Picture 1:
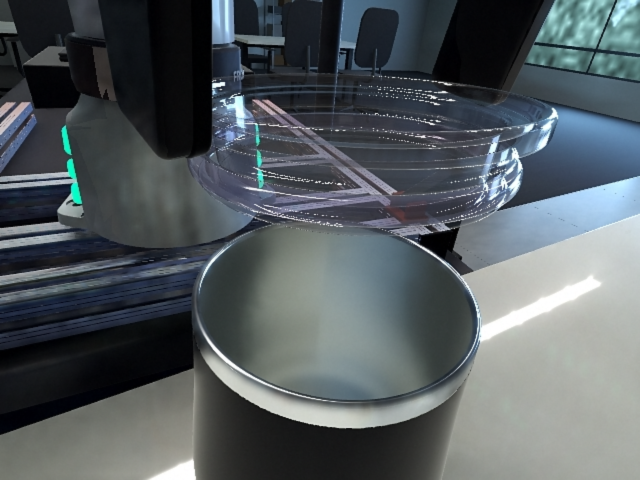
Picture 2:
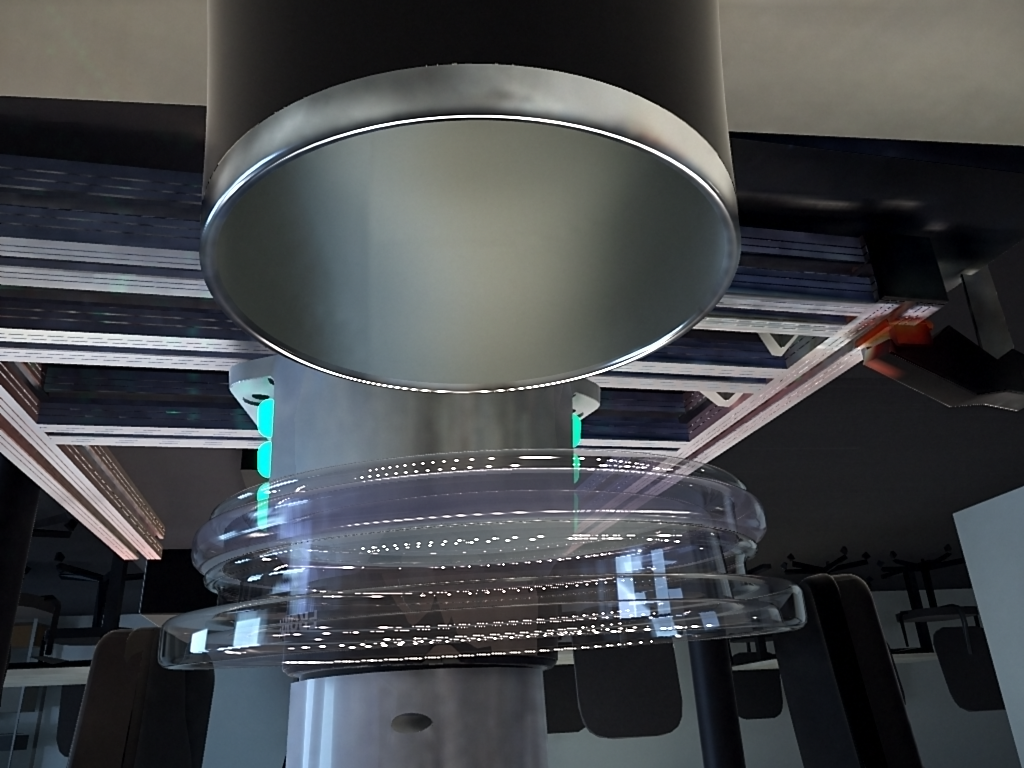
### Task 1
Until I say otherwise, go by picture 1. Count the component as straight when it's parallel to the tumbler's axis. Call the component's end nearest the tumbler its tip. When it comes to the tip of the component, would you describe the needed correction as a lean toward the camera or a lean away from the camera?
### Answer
Away
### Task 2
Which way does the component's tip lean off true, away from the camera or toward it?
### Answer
Toward
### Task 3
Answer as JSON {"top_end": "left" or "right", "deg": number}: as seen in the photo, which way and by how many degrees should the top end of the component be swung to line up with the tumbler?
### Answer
{"top_end": "right", "deg": 3}
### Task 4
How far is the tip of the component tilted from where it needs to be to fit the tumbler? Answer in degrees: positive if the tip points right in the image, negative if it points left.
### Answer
+3°
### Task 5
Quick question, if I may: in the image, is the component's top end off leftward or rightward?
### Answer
It is off 3° leftward.
